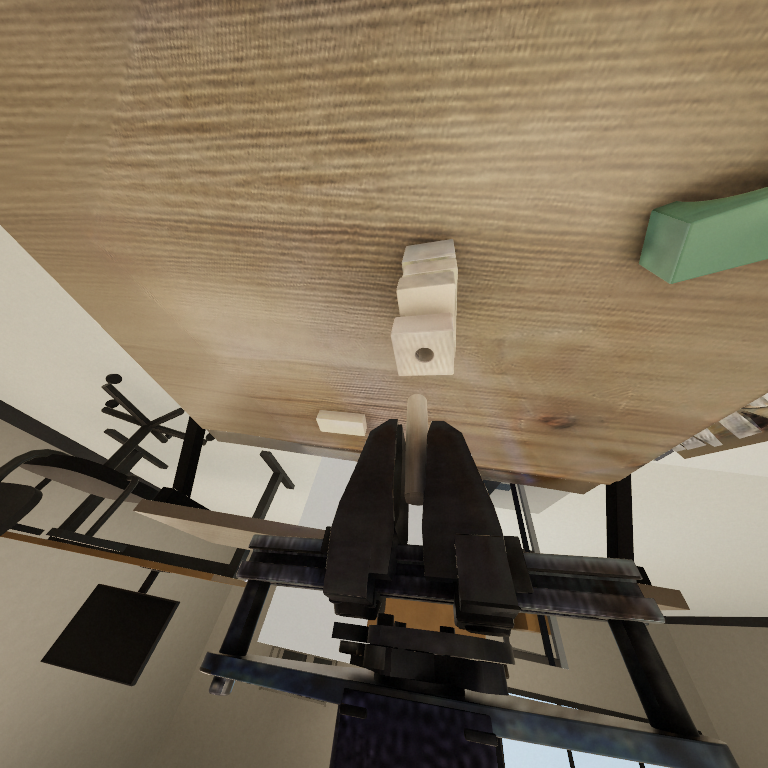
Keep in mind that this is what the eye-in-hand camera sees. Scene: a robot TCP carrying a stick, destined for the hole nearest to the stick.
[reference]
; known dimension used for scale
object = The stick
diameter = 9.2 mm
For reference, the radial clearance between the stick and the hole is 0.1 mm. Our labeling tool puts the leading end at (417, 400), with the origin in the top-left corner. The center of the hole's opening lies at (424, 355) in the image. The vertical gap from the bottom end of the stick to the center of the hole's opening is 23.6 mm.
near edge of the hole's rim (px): (424, 348)
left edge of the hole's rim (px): (415, 355)
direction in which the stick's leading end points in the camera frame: [0.11, -0.63, 0.77]
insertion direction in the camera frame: [0.15, -0.72, 0.68]
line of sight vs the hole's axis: 39°
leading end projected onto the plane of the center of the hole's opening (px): (419, 367)
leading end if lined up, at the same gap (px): (422, 388)
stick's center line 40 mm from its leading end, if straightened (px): (411, 483)

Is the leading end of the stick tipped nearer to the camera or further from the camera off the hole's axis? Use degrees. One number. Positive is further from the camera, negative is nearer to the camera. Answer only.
7

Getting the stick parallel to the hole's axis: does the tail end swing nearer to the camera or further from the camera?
further

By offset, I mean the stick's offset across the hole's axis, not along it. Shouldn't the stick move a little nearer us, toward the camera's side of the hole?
Yes

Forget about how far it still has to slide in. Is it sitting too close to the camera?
No

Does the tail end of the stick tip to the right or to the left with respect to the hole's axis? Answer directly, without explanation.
right
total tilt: 8°
